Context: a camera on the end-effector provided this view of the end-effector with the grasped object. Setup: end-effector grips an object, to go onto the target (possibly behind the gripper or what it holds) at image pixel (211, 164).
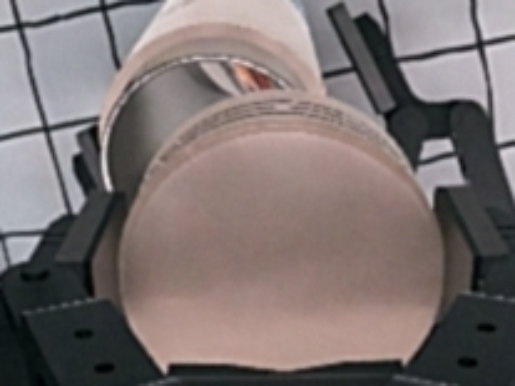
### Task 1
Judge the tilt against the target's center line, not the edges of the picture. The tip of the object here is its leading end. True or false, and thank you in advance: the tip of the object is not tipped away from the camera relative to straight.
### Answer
False
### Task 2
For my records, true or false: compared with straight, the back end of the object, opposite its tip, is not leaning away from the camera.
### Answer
True
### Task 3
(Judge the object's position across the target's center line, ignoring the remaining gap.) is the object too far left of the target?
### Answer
no
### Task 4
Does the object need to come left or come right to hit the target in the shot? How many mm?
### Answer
Left, 16 mm
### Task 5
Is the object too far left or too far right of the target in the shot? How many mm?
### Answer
Right, 16 mm
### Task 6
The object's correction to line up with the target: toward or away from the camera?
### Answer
Toward
